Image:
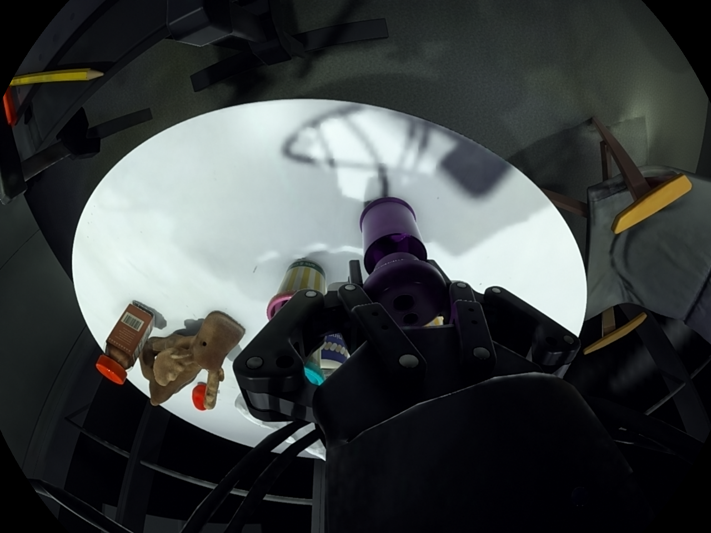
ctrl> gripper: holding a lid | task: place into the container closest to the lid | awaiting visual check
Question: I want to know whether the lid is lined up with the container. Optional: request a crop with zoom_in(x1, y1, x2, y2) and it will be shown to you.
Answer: zoom_in(350, 220, 490, 360)
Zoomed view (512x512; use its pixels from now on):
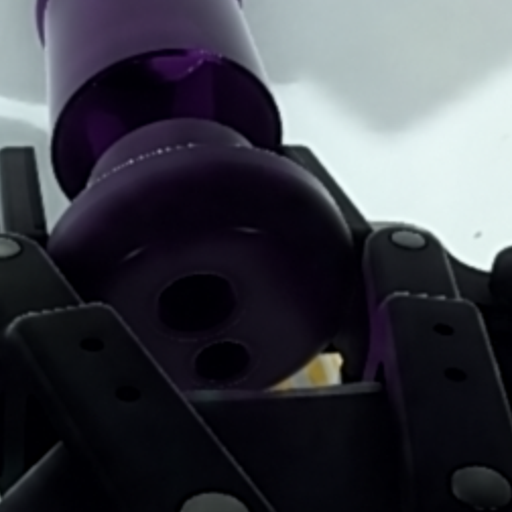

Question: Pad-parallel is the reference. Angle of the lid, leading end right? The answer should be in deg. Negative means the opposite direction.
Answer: +1

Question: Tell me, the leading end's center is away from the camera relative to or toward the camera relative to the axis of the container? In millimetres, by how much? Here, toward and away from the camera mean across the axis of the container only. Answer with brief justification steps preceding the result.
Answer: Leading end at (176, 193), container at (168, 150)
Gap along the axis ≈ 20.3 mm
Pushed straight in, it lands at (161, 120)
Its miss has a component of 30.5 px toward the camera
Scale that way ≈ 4.49 px/mm
Offset = 30.5 / 4.49 = 6.8 mm
Final answer: 6.8 mm toward

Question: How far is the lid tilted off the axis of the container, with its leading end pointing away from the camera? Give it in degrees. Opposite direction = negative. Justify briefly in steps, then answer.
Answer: If it were straight, the lid would be seen about 40° from end-on
It's seen about 40° from end-on
Its back end leans 40 - 40 = 0°
Final answer: 0

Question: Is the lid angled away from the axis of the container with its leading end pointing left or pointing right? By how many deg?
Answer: 2 degrees left

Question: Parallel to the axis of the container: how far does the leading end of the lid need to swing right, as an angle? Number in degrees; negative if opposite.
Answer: +2
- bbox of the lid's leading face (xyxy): [86, 118, 263, 260]
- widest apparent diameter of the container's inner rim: 218 px
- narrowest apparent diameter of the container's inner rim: 172 px
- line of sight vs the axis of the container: 38 degrees
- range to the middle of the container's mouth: 17.8 cm
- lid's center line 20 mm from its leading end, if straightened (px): (193, 281)
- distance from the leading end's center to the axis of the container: 6.8 mm
